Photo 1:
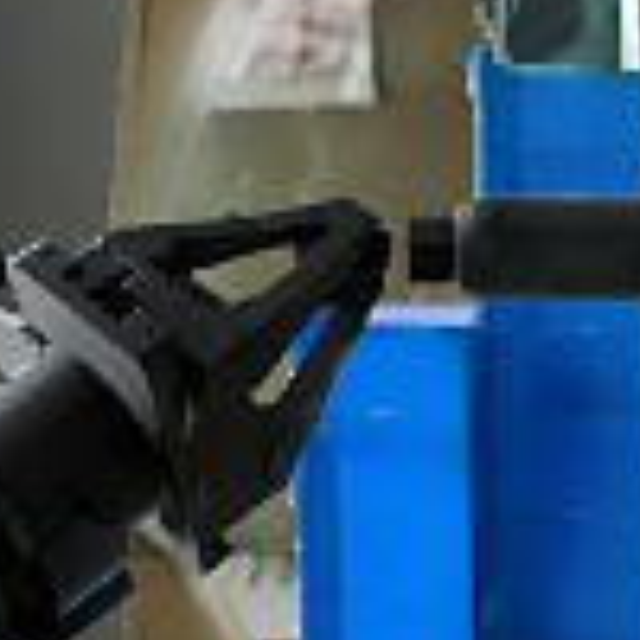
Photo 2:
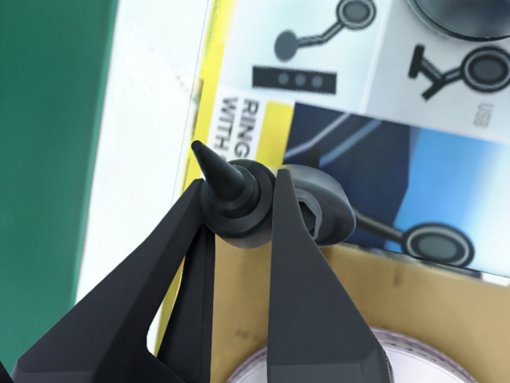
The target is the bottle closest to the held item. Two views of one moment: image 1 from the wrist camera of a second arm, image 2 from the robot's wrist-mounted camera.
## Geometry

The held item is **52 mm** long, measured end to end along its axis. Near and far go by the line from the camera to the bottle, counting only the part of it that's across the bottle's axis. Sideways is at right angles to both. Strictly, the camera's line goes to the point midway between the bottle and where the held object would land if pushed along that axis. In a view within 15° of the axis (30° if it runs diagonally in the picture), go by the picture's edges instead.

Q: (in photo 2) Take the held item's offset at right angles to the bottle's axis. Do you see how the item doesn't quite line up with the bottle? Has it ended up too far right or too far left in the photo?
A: It's ended up too far left.

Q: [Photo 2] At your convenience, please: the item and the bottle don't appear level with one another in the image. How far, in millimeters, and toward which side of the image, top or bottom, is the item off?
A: Toward the top, 6.3 mm

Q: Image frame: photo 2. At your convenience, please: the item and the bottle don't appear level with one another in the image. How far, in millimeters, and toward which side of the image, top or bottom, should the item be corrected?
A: Toward the bottom, 6.3 mm

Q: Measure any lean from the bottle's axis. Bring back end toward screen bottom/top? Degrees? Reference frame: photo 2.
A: Toward screen bottom, 26.6°

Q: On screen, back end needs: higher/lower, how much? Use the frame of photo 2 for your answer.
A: Lower, 26.6°

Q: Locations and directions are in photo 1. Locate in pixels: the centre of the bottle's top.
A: (408, 250)

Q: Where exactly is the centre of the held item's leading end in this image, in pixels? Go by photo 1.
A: (373, 261)

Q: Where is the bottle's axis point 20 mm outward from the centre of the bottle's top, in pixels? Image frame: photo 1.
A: (340, 251)

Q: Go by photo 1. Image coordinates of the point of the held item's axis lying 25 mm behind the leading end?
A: (301, 239)

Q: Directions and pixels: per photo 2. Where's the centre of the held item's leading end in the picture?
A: (249, 211)

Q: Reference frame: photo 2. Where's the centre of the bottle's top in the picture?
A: (291, 223)

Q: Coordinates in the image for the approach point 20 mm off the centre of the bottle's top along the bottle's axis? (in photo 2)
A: (287, 236)

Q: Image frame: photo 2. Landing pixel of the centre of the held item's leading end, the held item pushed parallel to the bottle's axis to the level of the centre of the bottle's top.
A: (254, 205)

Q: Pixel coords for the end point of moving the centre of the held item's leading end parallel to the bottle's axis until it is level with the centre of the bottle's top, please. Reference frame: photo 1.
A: (410, 260)

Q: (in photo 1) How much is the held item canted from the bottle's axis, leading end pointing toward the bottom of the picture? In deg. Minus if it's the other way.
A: +17.8

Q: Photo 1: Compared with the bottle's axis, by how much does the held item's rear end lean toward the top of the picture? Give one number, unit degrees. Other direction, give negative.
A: +17.8
